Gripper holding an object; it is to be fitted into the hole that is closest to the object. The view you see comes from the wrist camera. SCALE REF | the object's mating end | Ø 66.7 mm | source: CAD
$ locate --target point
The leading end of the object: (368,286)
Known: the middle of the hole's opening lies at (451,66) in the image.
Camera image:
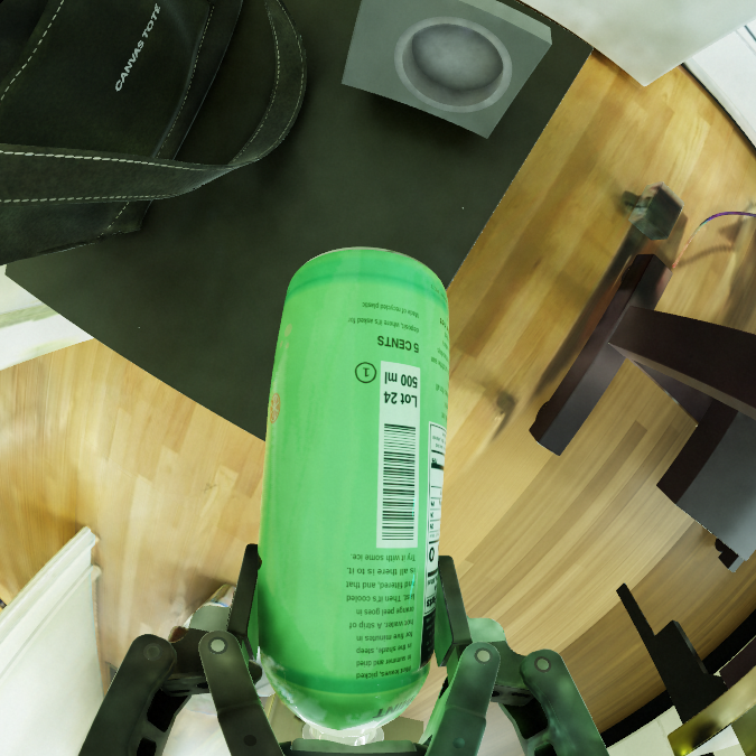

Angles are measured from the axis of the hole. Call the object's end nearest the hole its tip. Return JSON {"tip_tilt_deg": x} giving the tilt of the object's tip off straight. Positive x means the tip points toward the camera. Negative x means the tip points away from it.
{"tip_tilt_deg": -3}
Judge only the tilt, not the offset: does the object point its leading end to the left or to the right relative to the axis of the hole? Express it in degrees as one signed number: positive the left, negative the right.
13
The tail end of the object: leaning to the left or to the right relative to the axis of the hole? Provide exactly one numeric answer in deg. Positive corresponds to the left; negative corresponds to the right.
-13
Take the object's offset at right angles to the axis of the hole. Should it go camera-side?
Yes.
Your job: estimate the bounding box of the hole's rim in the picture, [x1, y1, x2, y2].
[402, 23, 503, 106]
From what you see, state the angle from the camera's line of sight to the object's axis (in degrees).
59°
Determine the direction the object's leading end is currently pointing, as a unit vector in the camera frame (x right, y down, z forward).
[0.05, -0.97, 0.22]
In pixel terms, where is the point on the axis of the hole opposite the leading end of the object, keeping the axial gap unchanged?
(368,267)
